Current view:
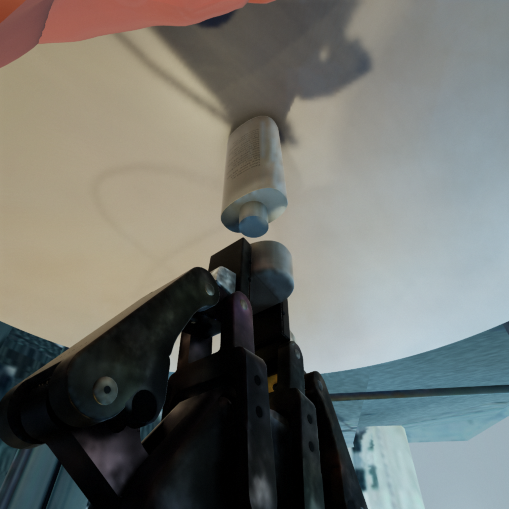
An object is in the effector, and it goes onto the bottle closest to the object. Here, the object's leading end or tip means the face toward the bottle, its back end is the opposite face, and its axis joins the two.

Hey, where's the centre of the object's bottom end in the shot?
(251, 267)
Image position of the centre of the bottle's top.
(253, 227)
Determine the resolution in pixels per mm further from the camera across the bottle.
1.2
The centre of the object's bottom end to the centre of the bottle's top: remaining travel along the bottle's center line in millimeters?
33.5 mm
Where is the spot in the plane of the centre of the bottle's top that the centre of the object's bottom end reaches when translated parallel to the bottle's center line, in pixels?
(250, 224)
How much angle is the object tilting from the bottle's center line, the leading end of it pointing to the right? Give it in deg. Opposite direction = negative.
3
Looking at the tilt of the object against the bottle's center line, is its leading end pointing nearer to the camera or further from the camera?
Further
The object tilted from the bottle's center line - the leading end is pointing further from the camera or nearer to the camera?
Further
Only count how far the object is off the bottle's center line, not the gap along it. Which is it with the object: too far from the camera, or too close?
Too close to the camera, 2.3 mm.
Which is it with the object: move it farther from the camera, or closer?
Move it farther from the camera, 2.3 mm.
